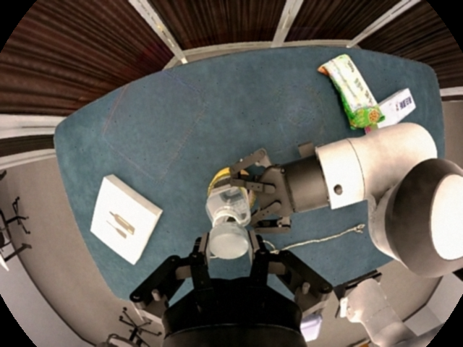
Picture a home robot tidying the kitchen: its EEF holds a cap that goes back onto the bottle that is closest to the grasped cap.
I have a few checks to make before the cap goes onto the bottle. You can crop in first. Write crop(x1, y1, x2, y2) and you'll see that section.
crop(190, 180, 290, 280)
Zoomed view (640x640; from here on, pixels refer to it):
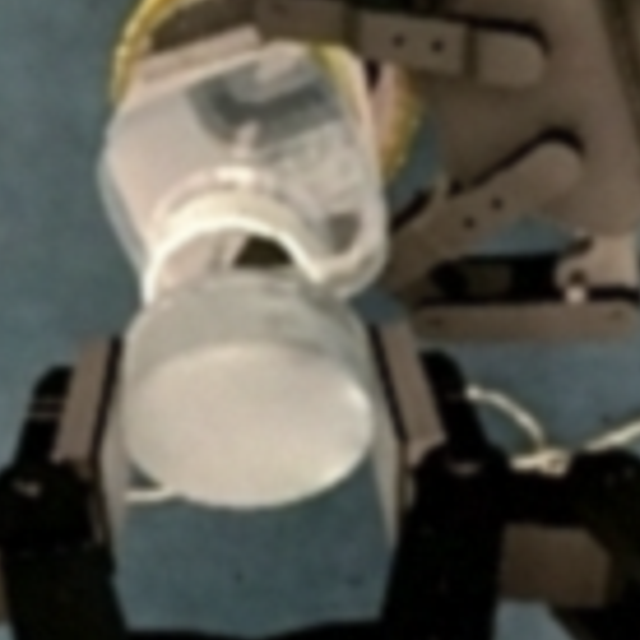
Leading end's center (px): (245, 355)
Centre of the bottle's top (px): (232, 298)
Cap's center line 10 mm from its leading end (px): (248, 398)
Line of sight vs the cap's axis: 46°
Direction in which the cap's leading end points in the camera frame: [-0.05, -0.44, 0.90]
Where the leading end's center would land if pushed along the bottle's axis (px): (254, 272)

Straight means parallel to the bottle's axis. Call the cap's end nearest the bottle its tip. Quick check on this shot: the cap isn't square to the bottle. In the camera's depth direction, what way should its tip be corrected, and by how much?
Away from the camera, 14°

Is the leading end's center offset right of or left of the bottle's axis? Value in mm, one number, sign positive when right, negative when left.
+4

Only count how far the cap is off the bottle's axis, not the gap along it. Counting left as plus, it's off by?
-4 mm

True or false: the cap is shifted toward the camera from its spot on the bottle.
True

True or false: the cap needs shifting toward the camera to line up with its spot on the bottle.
False

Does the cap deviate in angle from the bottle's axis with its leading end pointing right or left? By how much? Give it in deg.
7° left
